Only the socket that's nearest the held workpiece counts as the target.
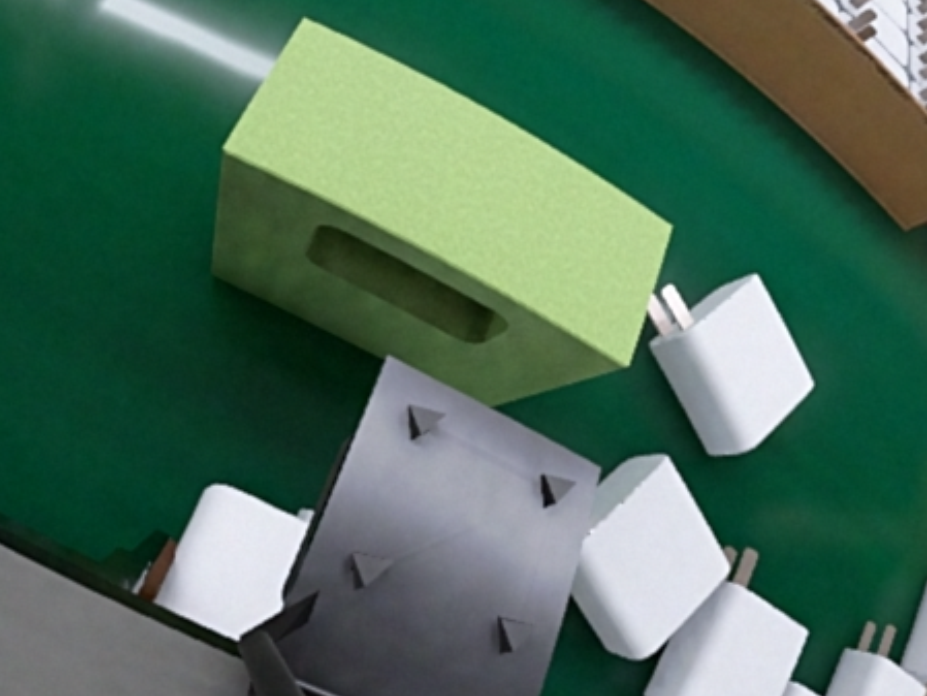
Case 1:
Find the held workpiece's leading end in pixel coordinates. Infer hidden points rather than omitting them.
(300, 542)
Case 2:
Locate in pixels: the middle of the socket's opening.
(403, 287)
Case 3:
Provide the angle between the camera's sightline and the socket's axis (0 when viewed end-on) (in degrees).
68
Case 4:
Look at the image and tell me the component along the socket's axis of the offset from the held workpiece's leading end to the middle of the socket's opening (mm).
65.8
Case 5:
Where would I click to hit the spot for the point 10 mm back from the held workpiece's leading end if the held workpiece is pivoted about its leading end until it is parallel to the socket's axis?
(282, 580)
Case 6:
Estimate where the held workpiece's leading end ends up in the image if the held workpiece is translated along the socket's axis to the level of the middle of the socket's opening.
(410, 302)
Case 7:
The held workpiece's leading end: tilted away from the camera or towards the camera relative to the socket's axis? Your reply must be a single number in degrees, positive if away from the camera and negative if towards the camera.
+20
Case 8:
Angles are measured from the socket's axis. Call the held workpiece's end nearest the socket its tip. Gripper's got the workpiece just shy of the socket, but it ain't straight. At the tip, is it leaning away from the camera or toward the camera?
Away
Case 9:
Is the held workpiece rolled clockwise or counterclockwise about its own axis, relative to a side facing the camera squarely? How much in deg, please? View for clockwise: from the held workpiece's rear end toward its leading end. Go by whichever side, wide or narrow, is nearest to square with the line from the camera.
8 degrees clockwise
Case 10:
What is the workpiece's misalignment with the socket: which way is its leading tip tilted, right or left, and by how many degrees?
Left, 2 degrees
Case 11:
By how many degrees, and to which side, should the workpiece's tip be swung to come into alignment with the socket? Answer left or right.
2 degrees, right
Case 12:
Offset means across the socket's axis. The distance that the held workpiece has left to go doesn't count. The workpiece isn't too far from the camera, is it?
Yes, it is.
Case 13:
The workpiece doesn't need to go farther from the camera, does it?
No, it doesn't.
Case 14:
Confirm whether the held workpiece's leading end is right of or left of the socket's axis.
Right
